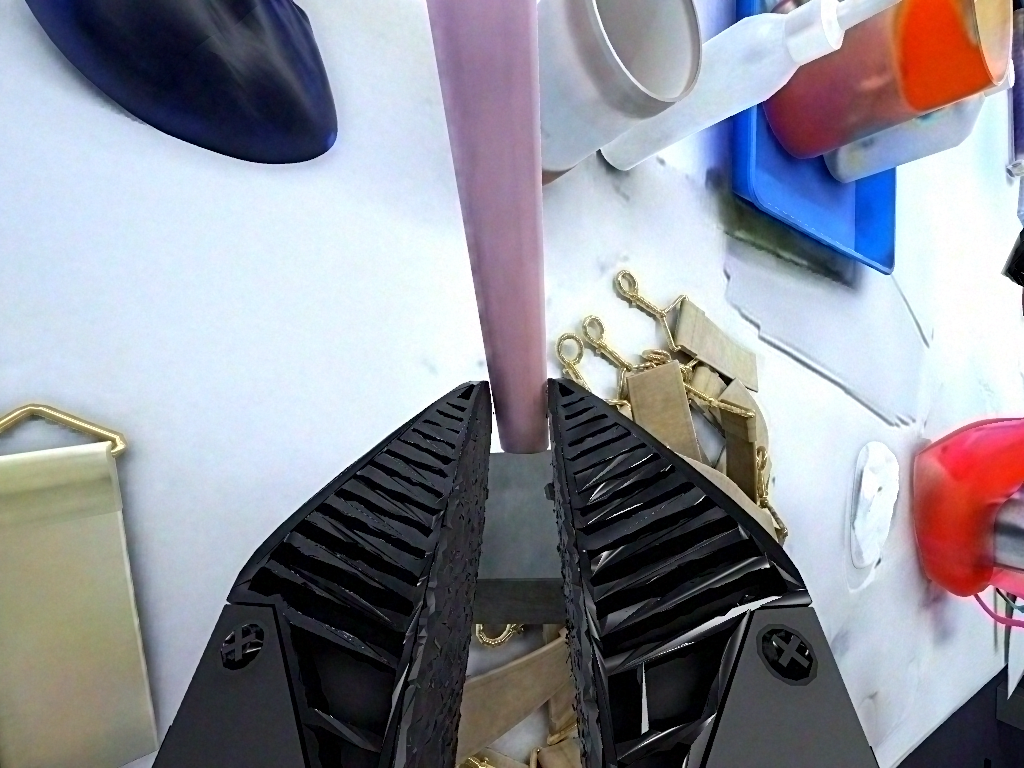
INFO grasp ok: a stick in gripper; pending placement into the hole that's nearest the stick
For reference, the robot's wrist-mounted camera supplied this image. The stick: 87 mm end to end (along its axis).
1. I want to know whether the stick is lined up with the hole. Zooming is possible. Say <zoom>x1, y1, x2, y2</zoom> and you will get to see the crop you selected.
<zoom>450, 290, 700, 540</zoom>
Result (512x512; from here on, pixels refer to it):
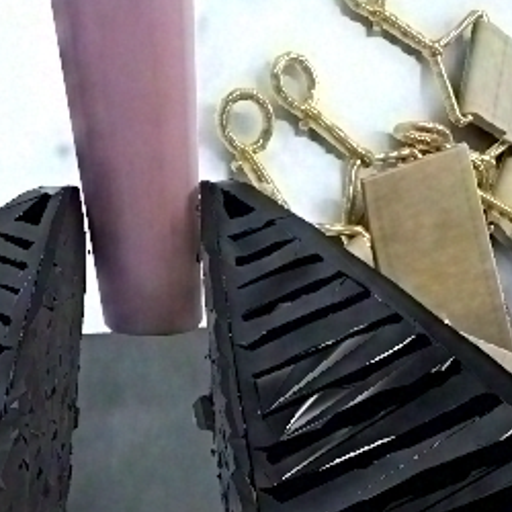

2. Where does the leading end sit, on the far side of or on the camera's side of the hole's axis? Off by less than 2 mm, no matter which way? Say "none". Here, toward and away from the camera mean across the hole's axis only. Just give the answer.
none

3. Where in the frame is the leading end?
(153, 323)

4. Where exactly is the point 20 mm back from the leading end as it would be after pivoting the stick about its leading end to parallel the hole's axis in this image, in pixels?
(126, 218)

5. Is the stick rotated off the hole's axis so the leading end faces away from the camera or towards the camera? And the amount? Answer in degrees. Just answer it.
towards, 1°

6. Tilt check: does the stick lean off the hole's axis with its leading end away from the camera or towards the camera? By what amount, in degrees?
towards, 1°

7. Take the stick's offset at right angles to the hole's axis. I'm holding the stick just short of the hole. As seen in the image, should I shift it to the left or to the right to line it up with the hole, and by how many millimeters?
To the right, 8 mm

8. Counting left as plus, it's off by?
8 mm

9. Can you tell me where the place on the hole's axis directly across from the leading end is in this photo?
(217, 301)

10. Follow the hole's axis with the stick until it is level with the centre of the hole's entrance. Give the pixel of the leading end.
(181, 429)

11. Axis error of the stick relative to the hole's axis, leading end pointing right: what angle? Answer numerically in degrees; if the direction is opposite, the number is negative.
-5

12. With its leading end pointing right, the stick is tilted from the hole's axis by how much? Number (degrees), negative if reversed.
-5

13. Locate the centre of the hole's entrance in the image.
(235, 410)

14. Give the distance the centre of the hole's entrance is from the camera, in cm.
13.4 cm
